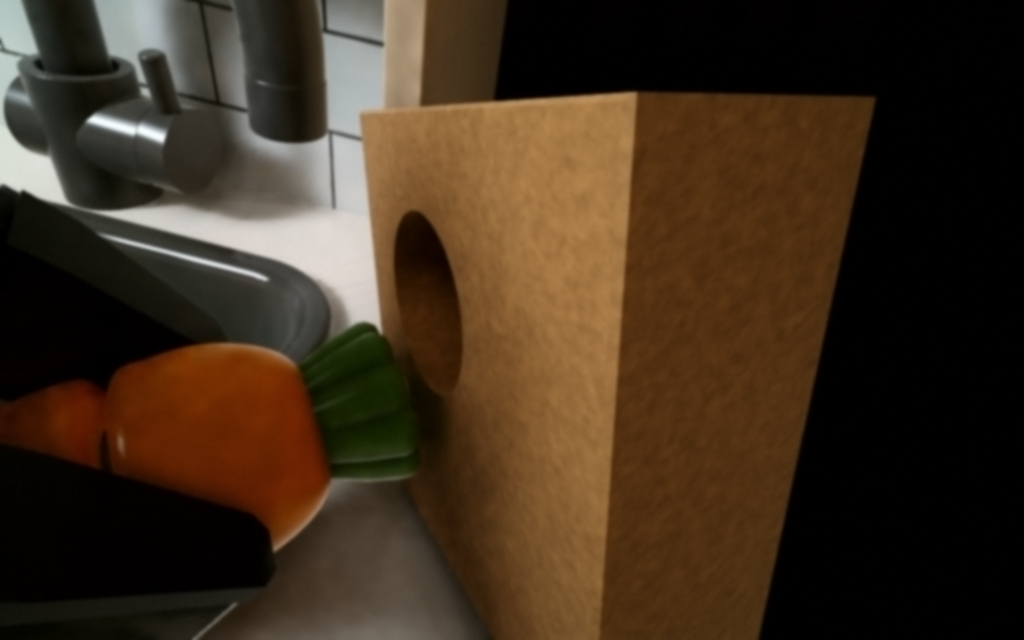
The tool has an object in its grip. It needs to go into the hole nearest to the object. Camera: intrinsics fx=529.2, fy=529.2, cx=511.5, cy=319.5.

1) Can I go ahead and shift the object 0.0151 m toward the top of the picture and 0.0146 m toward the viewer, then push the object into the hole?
No. Tilt the object's back end 4° toward the top of the picture, pivoting on its leading end. Then make that move, and guide it straight in.
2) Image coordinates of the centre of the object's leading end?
(408, 391)
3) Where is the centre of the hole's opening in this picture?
(423, 304)
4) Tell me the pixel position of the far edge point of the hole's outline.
(400, 316)
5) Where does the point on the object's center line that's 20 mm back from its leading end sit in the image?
(304, 425)
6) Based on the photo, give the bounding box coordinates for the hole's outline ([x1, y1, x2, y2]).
[394, 211, 462, 395]
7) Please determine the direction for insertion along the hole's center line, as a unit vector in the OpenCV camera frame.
[0.87, -0.18, 0.46]
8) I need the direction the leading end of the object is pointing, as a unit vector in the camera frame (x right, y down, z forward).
[0.87, -0.26, 0.43]
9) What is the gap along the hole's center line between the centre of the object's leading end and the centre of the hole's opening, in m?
0.0020 m
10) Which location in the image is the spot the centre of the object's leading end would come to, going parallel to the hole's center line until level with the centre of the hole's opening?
(418, 388)
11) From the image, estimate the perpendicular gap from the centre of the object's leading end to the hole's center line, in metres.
0.0210 m
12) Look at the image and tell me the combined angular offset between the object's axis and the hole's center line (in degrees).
5°
